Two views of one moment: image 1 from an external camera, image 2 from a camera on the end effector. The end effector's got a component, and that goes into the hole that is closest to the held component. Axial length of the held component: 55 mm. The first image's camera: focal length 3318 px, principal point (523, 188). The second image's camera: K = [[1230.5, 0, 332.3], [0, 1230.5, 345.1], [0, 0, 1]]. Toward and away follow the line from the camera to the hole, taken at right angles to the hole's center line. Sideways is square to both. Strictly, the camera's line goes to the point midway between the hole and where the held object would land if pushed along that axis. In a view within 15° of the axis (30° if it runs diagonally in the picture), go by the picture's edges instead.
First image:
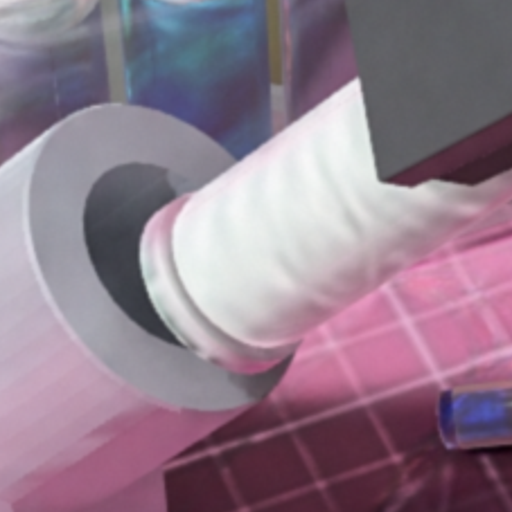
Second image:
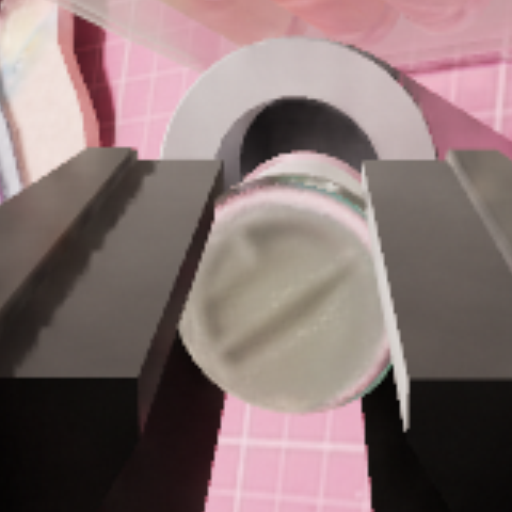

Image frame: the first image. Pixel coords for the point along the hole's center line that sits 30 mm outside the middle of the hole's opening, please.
(349, 128)

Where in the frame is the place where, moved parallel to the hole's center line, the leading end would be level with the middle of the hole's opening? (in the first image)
(192, 305)

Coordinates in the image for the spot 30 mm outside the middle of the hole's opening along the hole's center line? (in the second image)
(270, 212)

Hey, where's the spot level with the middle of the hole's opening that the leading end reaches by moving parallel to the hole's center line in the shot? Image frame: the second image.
(309, 227)

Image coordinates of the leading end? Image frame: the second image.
(307, 231)

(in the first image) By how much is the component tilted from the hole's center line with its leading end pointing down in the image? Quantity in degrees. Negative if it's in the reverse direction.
2

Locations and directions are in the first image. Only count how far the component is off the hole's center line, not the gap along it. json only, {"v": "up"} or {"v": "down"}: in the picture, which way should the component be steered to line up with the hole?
{"v": "up"}

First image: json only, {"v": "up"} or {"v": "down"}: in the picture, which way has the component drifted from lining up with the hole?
{"v": "down"}

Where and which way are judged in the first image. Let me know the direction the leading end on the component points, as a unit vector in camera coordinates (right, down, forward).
[-0.68, 0.48, 0.55]

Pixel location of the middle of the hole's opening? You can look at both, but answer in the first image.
(169, 255)

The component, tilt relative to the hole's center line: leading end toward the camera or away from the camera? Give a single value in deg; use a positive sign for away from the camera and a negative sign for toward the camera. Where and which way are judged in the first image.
-4

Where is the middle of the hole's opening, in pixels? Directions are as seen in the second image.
(297, 183)

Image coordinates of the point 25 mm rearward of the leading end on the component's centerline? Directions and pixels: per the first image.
(368, 175)

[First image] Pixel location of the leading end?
(211, 292)

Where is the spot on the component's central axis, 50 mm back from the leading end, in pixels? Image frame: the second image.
(287, 273)

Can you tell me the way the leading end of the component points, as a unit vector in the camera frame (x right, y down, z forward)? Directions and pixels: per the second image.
[0.01, -0.16, 0.99]
